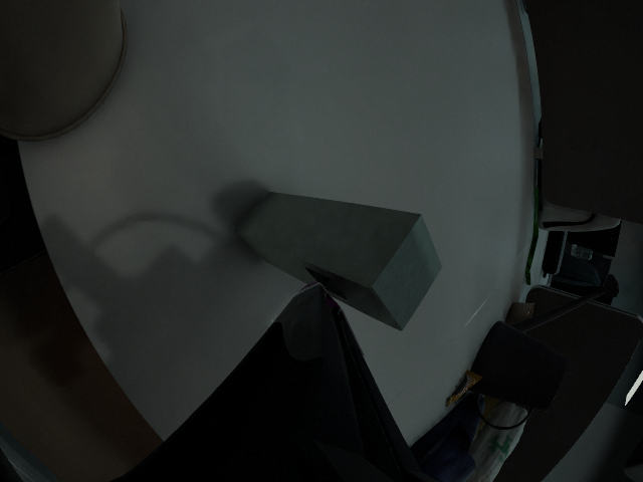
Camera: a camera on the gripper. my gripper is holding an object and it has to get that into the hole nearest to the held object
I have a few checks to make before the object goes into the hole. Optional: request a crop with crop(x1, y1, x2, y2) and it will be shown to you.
crop(270, 230, 380, 340)
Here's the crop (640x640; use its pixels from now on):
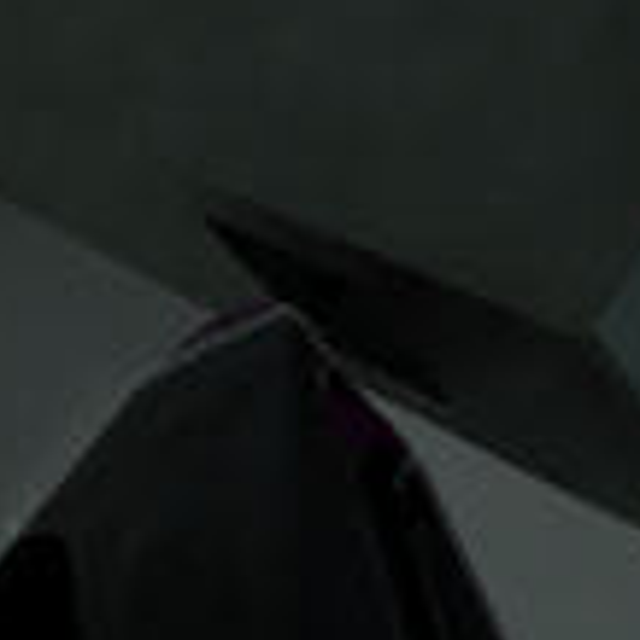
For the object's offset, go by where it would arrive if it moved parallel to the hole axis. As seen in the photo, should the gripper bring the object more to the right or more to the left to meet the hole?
It should bring it more to the left.
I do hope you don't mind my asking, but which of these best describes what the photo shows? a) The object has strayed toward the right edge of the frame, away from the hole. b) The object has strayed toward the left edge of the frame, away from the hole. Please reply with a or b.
a
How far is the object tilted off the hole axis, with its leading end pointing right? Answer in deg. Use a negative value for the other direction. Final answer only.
9.4
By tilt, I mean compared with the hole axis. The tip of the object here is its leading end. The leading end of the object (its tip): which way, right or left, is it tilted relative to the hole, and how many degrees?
Right, 9.4°
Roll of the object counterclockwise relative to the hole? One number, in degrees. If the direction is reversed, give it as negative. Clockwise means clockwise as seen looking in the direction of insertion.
19.8
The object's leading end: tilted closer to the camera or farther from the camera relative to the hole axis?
closer
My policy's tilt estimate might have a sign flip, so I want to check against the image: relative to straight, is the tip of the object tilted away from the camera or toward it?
The tip is tilted toward the camera.
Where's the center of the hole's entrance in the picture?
(324, 309)
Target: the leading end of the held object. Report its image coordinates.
(342, 372)
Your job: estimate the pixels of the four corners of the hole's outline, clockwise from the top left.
(192, 207), (342, 275), (458, 411), (309, 337)
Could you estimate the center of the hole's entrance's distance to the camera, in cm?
10.3 cm
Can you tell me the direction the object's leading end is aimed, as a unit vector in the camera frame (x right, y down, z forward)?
[0.74, -0.67, 0.10]
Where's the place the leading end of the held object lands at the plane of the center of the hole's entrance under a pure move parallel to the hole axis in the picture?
(366, 341)
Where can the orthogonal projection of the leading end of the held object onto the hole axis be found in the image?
(299, 340)
